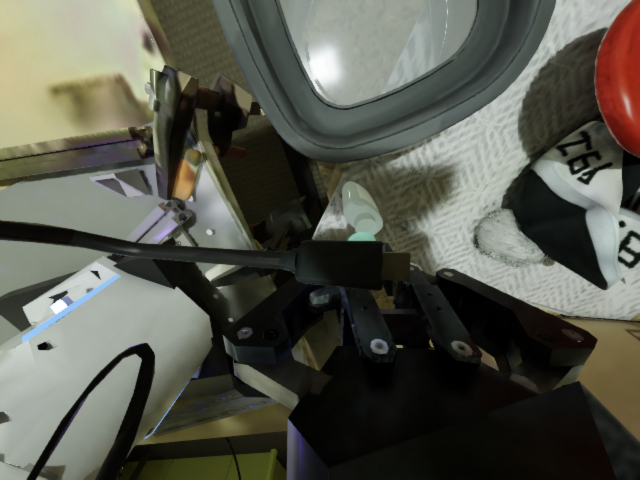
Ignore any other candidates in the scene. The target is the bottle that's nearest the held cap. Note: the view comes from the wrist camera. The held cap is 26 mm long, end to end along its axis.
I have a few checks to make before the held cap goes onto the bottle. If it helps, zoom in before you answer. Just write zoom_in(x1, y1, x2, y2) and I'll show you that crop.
zoom_in(320, 180, 420, 280)
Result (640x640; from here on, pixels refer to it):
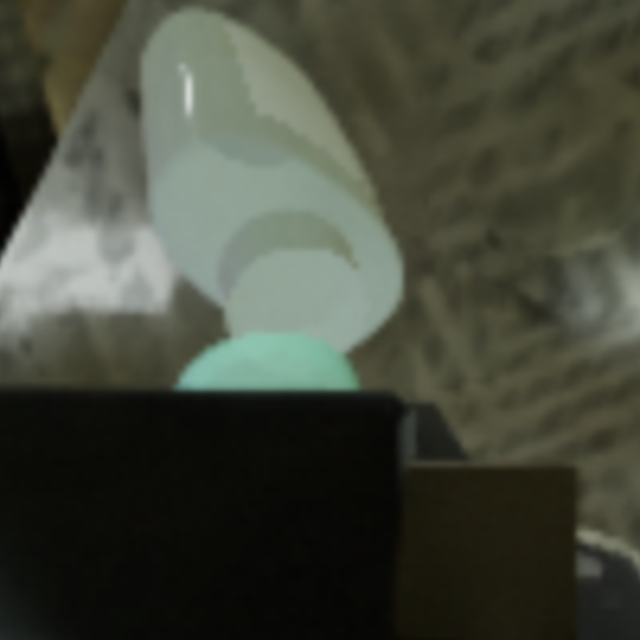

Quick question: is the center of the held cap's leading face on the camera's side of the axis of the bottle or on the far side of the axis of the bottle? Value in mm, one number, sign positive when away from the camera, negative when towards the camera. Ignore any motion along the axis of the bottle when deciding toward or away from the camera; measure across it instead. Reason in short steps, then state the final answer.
Leading end at (264, 400), bottle at (296, 312)
Gap along the axis ≈ 10.6 mm
Pushed straight on, it lands at (256, 362)
Its miss has a component of 39.4 px away from the camera
Scale that way ≈ 7.13 px/mm
Offset = 39.4 / 7.13 = 5.5 mm
=> +5.5

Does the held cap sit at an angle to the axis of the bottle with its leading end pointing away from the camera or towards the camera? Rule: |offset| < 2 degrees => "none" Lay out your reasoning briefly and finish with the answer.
Leading end at (264, 400)
10 mm back along its center line: (275, 459)
If it were straight, that would be at (272, 440)
The difference has a component of 20.5 px away from the camera
At about 7.53 px/mm, that's 20.5 / 7.53 = 2.7 mm
Its back end leans asin(2.7 / 10) = 16° that way, so its leading end points towards the camera
=> Towards
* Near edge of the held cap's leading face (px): (245, 333)
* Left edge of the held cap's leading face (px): (173, 420)
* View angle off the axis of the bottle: 25 degrees
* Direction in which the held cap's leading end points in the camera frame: [0.00, -0.67, 0.74]
